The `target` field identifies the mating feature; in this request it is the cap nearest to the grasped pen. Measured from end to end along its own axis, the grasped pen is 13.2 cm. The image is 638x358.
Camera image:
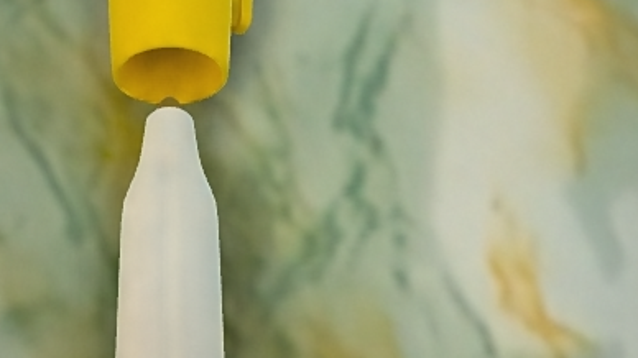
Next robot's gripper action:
Tilt the grasped pen's rear end 7.1 degrees further from the camera, pivoting on its leading end. Move the grasped pen 1.6 mm further from the camera. Then push it straight in.
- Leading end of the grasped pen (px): [169, 98]
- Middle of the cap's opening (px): [170, 76]
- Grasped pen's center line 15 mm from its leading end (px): [169, 239]
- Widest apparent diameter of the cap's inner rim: 103 px
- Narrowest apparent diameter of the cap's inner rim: 55 px
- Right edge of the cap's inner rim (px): [221, 76]
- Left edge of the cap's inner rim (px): [118, 76]
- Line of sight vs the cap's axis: 57.9 degrees
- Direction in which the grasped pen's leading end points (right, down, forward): [0.00, -0.83, 0.55]
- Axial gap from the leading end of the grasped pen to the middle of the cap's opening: 3.3 mm
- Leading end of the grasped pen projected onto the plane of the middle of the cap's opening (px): [169, 66]
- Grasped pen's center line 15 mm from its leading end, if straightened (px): [169, 250]
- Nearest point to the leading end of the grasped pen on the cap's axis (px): [170, 107]
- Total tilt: 7.1 degrees
